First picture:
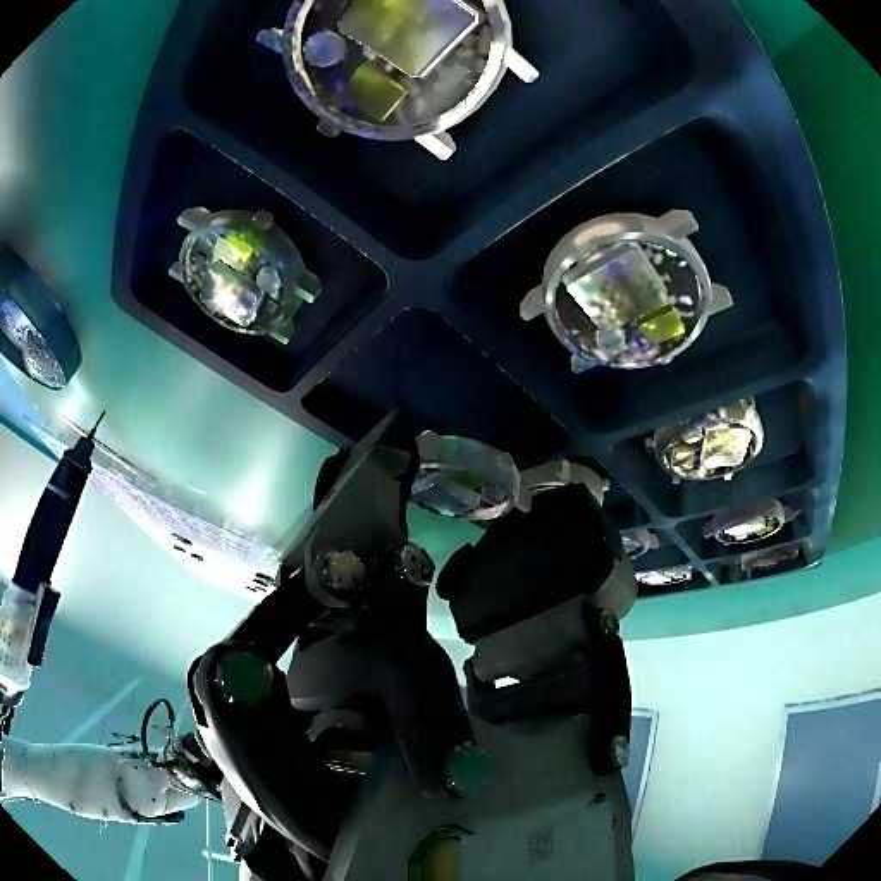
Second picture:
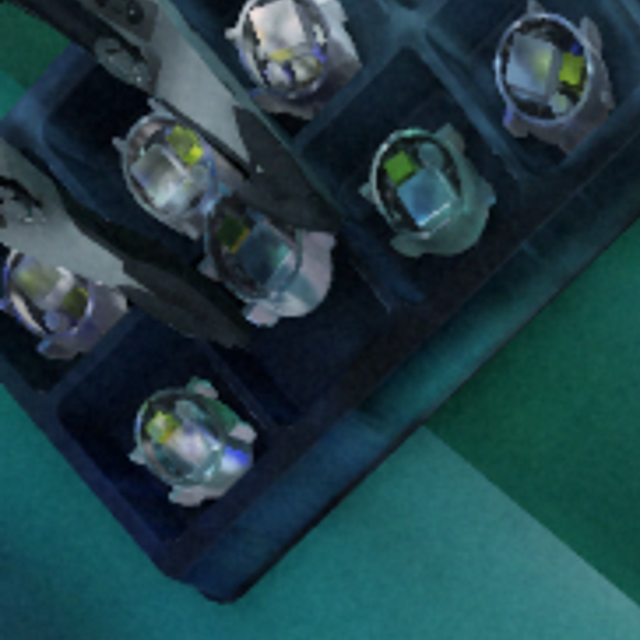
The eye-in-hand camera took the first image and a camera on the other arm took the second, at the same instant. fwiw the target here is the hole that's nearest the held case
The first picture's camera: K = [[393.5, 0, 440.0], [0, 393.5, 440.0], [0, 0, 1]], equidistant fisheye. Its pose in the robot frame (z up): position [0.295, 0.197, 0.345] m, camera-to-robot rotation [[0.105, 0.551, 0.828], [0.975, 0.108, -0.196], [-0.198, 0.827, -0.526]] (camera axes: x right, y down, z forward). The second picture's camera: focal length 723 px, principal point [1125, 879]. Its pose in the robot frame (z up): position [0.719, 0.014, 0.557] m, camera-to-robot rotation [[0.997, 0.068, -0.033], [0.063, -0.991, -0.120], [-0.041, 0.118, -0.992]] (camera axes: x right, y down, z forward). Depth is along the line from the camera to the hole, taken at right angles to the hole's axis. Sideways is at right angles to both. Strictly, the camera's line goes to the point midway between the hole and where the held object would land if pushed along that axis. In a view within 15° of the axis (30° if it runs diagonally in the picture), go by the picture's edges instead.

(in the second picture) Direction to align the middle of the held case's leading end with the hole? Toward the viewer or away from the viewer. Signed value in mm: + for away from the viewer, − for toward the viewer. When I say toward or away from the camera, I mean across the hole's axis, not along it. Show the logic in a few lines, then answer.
The second picture: leading end at [287, 263], hole at [281, 305]
The first picture: leading end at [459, 467], hole at [428, 422]
Let g be the gap along the axis, d the offset away from the second picture's camera, and s the offset downward in the second picture
s ≈ -13.8 mm
In the second picture it looks 1.9 mm out along the axis: 0.8 g + 0.6 d + 0.01 s = 1.9
In the first picture it looks 10.7 mm out along the axis: 0.83 g - 0.55 d - 0.1 s = 10.7
Solving: g = 7.2 mm, d = -6.1 mm
Answer: +6.1

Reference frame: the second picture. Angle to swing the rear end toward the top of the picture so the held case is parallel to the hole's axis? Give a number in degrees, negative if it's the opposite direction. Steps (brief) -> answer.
Leading end at [287, 263]
10 mm back along its center line: [252, 242]
If it were straight, that would be at [252, 242]
The difference has a component of 0.2 px toward the bottom of the picture
At about 3.01 px/mm, that's 0.2 / 3.01 = 0.1 mm
Its rear end leans asin(0.1 / 10) = 1° that way, so its leading end points toward the top of the picture
Answer: +1
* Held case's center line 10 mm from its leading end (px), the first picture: [453, 496]
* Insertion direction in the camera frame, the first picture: [0.20, -0.83, 0.53]
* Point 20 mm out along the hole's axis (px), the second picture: [211, 266]
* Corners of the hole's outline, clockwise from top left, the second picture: [279, 172], [397, 320], [284, 432], [166, 290]
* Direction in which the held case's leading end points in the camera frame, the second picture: [0.05, -0.12, 0.99]
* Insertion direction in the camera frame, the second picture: [0.04, -0.12, 0.99]
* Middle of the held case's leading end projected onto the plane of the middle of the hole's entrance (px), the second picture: [310, 278]
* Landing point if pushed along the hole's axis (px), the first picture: [463, 447]

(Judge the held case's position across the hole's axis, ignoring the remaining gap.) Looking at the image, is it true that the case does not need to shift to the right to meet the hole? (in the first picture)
Yes

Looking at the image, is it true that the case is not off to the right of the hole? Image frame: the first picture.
No

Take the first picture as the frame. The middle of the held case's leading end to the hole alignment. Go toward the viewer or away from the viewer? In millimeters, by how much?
Toward, 9.3 mm
